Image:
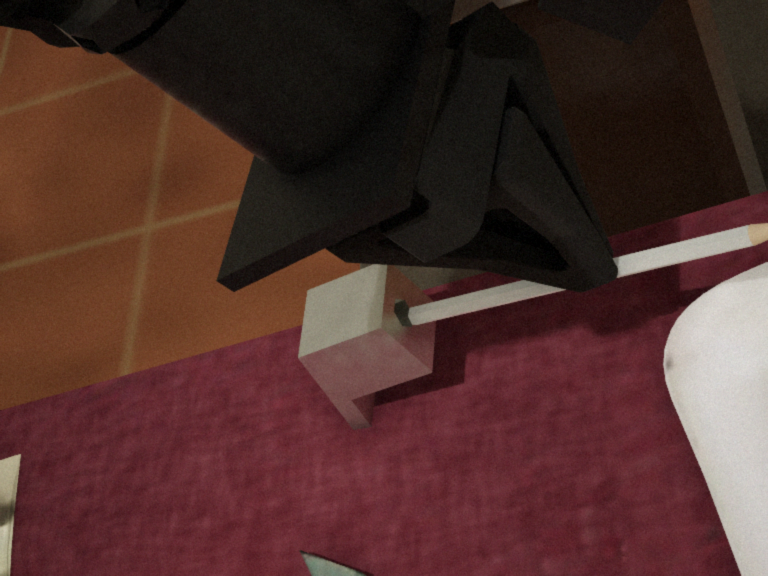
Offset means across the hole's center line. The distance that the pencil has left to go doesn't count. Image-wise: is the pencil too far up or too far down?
Too far down

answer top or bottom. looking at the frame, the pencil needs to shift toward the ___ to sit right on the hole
top

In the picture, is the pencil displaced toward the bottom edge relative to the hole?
Yes

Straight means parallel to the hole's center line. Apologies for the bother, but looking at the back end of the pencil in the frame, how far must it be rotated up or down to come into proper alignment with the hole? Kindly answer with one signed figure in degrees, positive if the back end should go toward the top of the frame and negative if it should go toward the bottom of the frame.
+5°

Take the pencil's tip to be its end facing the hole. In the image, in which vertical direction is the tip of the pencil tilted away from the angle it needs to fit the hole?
Up

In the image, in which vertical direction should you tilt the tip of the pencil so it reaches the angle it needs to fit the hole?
Down

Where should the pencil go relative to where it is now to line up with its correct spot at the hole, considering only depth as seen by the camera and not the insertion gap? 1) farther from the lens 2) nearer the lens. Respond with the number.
2

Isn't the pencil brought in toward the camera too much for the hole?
No

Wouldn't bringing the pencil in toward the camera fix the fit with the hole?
Yes

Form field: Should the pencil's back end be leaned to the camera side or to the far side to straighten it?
The back end should be leaned 4° to the far side.

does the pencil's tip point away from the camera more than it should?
yes
